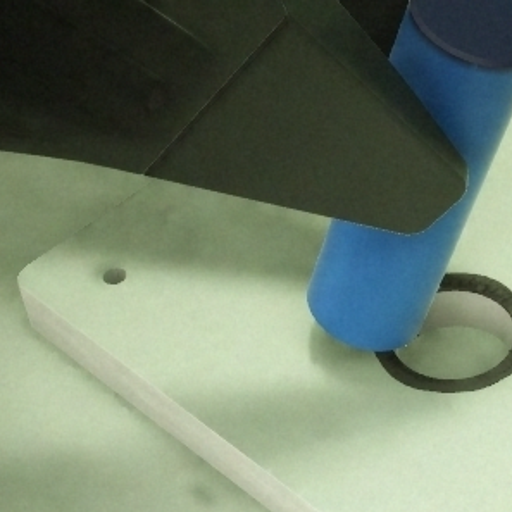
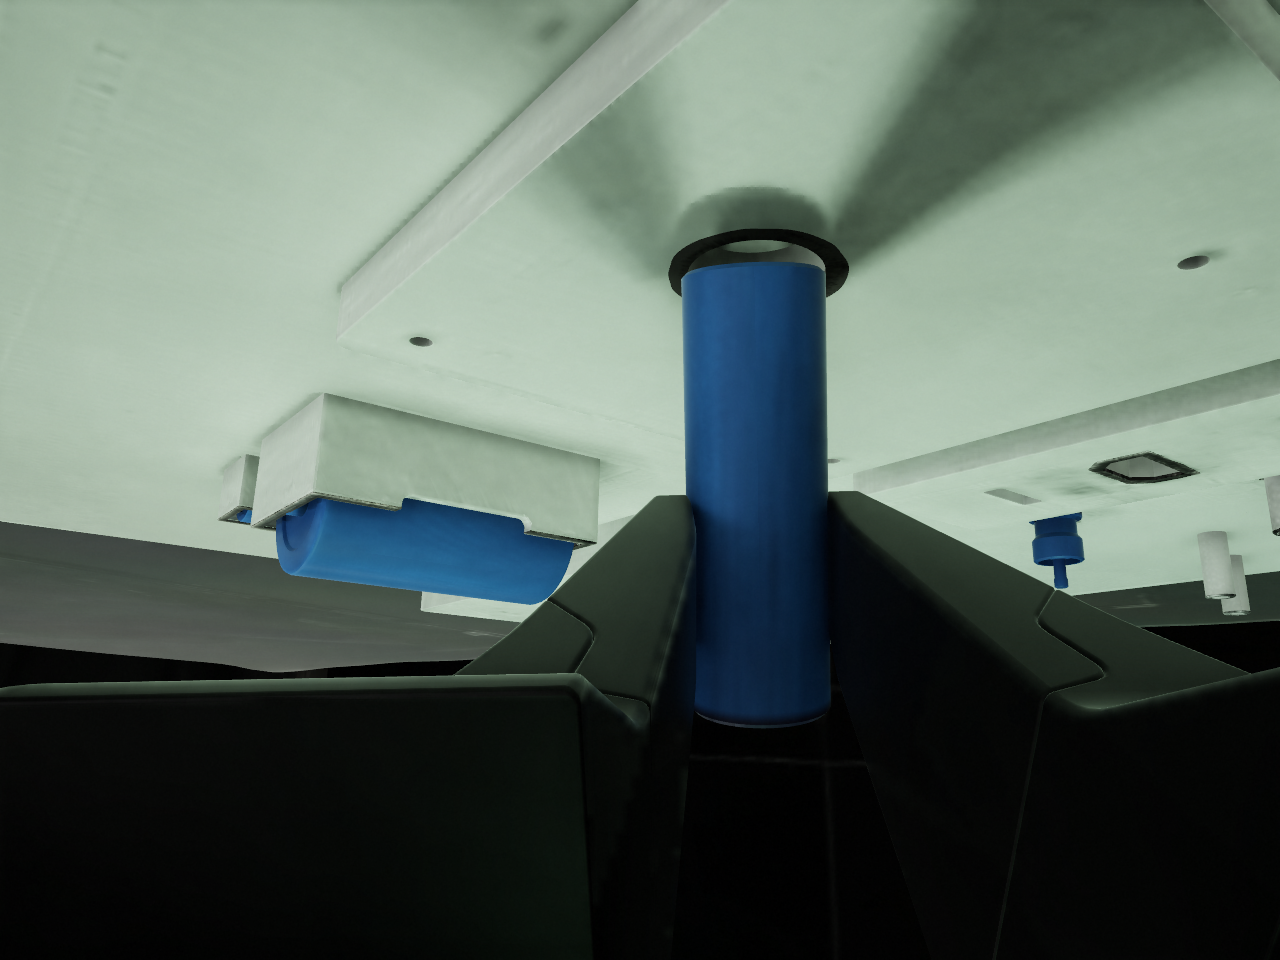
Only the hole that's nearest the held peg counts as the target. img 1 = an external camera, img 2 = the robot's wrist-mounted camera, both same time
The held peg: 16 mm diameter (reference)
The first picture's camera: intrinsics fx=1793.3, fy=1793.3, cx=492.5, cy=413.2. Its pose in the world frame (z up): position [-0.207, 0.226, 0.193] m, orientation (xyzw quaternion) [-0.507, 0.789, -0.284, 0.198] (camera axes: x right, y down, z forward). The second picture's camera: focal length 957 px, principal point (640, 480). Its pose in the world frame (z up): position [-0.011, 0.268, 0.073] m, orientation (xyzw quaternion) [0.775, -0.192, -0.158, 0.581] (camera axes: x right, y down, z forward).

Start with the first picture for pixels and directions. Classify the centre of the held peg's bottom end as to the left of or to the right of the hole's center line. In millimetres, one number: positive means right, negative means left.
-12

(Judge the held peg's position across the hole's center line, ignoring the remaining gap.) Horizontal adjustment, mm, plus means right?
12 mm

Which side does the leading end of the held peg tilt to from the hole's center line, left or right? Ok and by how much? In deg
19.7° left

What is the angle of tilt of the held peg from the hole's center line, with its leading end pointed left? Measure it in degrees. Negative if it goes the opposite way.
+19.7
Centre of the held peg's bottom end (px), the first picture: (364, 308)
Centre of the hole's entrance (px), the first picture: (452, 332)
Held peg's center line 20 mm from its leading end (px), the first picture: (406, 201)
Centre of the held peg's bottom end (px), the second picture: (752, 272)
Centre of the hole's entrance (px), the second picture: (755, 275)
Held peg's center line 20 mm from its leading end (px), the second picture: (755, 451)
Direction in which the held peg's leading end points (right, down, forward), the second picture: [-0.02, -1.00, -0.06]
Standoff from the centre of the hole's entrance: 6 mm
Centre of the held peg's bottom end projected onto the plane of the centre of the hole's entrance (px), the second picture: (752, 226)
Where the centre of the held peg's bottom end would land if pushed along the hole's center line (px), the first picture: (367, 338)
